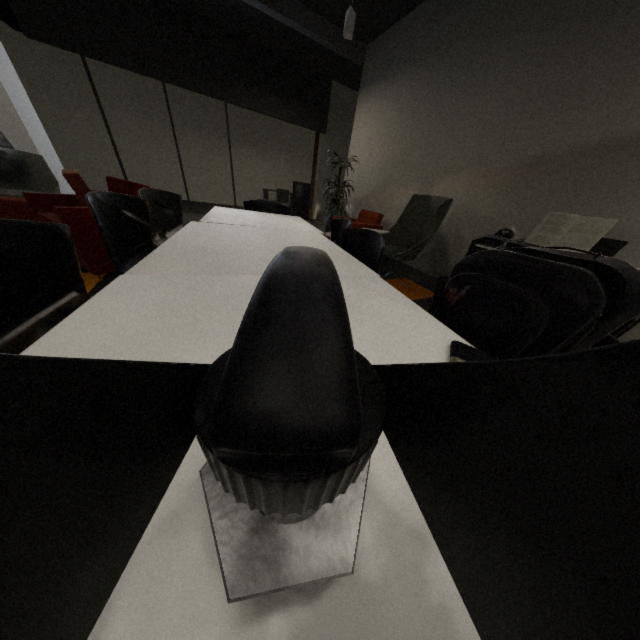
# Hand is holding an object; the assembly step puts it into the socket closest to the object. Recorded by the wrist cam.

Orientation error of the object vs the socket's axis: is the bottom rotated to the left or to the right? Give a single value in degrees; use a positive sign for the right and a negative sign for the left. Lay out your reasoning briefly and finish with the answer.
Bottom at [294, 411]
50 mm back along its center line: [301, 307]
If it were straight, that would be at [304, 319]
The difference has a component of 4.7 px to the left
At about 3.24 px/mm, that's 4.7 / 3.24 = 1.5 mm
Its top leans asin(1.5 / 50) = 2° that way, so its bottom points to the right
Answer: 2
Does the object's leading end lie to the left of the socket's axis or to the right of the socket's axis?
left
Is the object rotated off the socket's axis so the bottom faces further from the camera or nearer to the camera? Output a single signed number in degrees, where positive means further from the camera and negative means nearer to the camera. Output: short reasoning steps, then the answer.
If it were straight, the object would be seen about 29° from end-on
It's seen about 37° from end-on
Its top leans 37 - 29 = 8° further from the camera, so its bottom points nearer to the camera
Answer: -8
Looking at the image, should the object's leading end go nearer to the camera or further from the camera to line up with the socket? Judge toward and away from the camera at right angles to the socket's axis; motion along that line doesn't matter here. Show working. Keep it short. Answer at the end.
Bottom at [294, 411], socket at [292, 460]
Gap along the axis ≈ 102.8 mm
Pushed straight in, it lands at [287, 484]
Its miss has a component of 24.1 px nearer to the camera
Scale that way ≈ 1.58 px/mm
Offset = 24.1 / 1.58 = 15.3 mm
Answer: further
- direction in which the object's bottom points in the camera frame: [-0.10, 0.89, 0.44]
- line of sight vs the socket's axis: 18°
